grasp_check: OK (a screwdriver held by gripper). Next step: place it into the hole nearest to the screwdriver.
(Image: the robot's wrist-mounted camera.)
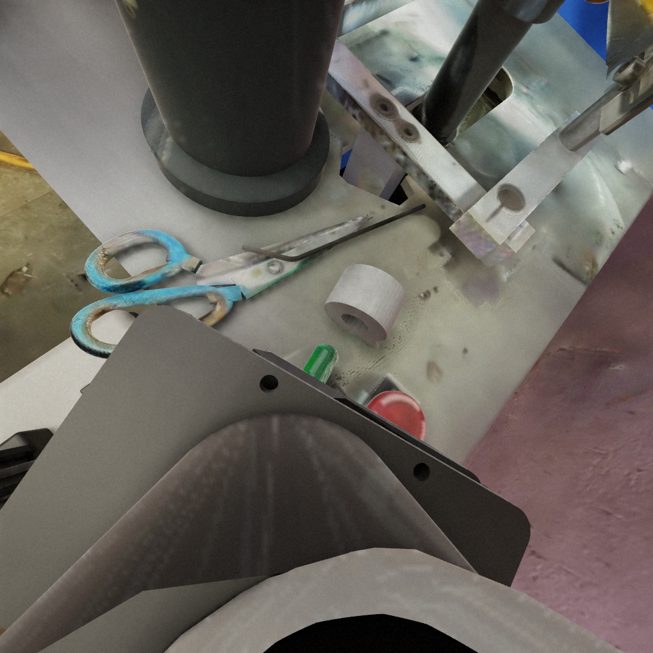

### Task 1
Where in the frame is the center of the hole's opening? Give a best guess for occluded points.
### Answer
(354, 322)

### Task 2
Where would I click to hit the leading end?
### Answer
(330, 346)

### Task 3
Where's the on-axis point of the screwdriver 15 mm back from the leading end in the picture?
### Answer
(318, 368)

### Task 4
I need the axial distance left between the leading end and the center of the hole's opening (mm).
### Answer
20 mm

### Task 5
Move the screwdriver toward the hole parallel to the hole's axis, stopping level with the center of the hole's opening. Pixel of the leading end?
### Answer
(345, 319)

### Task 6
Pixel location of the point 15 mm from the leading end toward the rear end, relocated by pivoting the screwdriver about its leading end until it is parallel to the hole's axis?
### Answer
(318, 368)

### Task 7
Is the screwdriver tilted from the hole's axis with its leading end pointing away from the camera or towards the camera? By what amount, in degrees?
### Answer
Towards, 0.2 degrees
